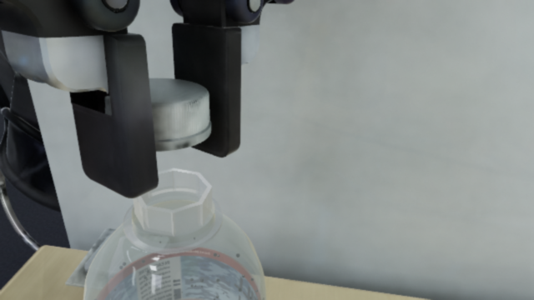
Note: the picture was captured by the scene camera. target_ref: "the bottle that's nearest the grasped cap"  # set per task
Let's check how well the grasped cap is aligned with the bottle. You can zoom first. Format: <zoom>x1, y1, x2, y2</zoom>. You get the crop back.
<zoom>70, 60, 260, 250</zoom>
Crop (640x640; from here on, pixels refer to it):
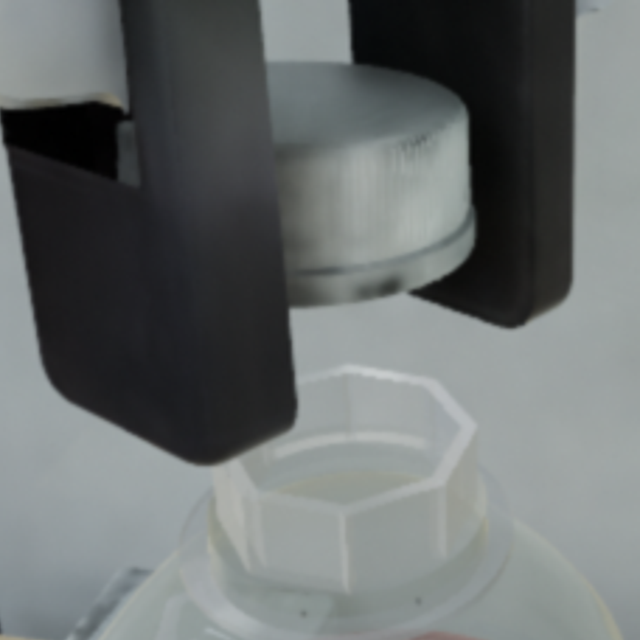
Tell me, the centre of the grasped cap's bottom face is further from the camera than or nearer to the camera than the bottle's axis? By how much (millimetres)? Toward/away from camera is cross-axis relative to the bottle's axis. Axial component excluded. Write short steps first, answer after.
Lower end at (302, 239), bottle at (346, 433)
Gap along the axis ≈ 18.3 mm
Pushed straight on, it lands at (315, 418)
Its miss has a component of 18.0 px further from the camera
Scale that way ≈ 6.29 px/mm
Offset = 18.0 / 6.29 = 2.9 mm
Final answer: 2.9 mm further
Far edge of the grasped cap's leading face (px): (300, 184)
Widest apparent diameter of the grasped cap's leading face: 357 px
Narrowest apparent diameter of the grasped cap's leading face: 126 px
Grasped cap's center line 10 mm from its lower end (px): (296, 124)
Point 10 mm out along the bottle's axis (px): (341, 338)
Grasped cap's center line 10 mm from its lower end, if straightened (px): (294, 127)
